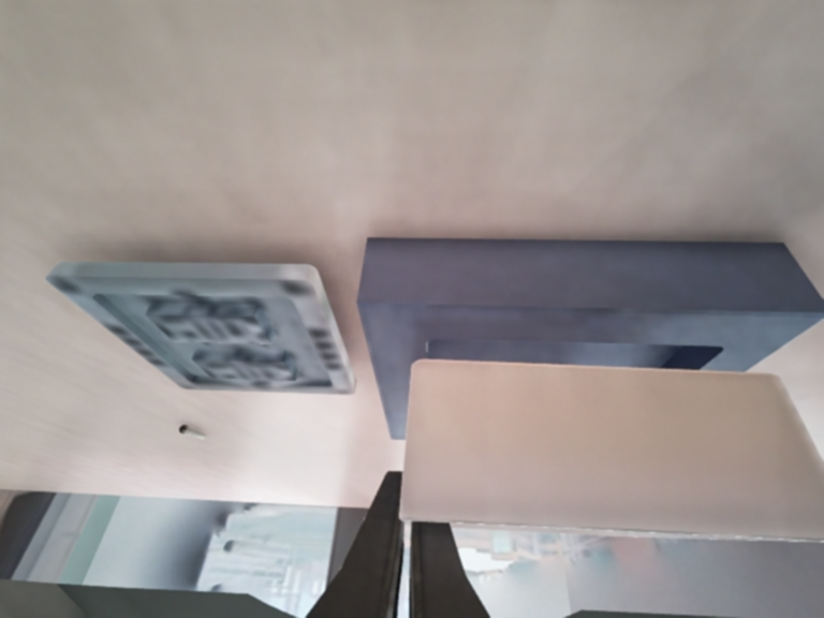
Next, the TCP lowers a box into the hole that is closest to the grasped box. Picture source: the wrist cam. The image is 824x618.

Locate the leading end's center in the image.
(543, 413)
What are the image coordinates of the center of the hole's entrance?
(539, 399)
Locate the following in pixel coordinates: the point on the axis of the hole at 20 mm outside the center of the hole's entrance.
(547, 453)
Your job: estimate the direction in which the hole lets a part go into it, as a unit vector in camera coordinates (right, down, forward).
[0.05, -0.81, 0.58]
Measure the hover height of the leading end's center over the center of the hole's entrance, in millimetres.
14 mm
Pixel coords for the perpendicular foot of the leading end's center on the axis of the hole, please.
(545, 436)
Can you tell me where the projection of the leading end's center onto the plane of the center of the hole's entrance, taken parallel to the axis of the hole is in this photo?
(537, 373)
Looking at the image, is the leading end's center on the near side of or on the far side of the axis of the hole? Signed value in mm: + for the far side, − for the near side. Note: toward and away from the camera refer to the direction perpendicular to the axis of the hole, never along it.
-24
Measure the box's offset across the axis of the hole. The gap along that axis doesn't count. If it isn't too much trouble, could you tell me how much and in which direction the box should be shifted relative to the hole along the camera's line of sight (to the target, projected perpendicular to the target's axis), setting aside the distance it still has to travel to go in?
24 mm away from the camera
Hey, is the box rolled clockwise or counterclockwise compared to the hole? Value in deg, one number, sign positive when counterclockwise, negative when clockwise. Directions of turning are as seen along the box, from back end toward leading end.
-2
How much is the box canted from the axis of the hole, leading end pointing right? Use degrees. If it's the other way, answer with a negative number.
+1
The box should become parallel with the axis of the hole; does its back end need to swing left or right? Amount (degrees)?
right, 1°
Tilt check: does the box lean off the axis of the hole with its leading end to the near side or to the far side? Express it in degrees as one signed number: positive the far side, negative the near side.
-6
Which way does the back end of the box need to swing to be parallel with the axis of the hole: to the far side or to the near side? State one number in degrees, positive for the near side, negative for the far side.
+6
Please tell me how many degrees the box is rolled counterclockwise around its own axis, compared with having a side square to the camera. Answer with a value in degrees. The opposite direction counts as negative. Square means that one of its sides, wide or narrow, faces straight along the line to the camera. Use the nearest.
-18
